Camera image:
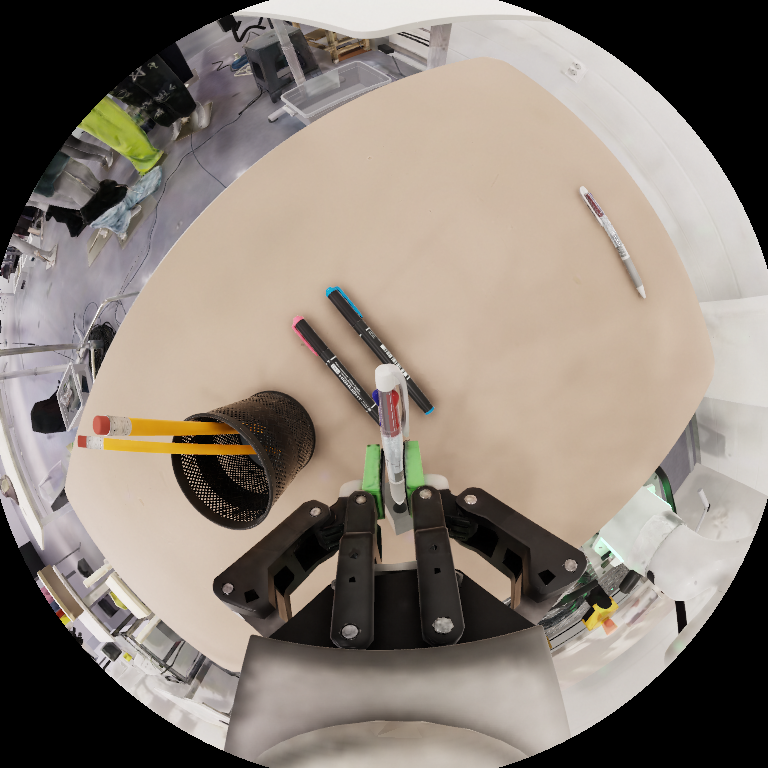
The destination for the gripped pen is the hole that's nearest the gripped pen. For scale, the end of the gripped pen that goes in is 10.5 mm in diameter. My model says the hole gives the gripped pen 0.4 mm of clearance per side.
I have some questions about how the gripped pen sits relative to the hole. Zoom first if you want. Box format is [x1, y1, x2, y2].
[360, 430, 460, 530]
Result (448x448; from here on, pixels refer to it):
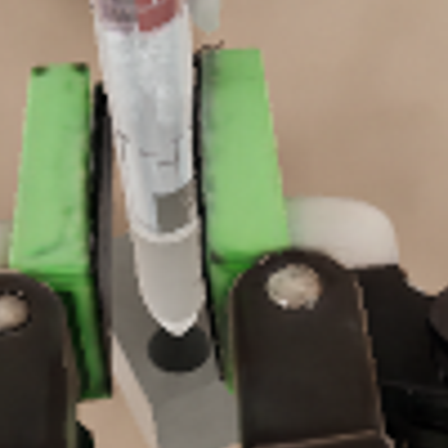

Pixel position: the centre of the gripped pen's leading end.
[178, 326]

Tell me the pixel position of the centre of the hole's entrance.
[178, 347]

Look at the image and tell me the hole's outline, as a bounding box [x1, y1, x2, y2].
[147, 322, 210, 373]

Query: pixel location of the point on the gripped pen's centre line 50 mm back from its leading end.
[164, 210]

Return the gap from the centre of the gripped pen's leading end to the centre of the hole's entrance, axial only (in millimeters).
2.3 mm

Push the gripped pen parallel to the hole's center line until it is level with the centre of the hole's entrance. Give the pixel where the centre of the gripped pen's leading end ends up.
[179, 333]

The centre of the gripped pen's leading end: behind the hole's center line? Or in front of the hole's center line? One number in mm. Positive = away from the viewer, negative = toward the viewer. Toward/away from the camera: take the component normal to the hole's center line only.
3.1

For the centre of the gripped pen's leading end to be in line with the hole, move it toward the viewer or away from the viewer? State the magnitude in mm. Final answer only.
Toward, 3.1 mm

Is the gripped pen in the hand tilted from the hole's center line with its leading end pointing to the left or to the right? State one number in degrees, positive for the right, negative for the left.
0

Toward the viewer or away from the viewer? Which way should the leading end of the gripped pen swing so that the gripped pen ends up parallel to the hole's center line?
Toward

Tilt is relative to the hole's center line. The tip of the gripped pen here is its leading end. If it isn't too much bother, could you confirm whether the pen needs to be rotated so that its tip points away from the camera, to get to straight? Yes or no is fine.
No
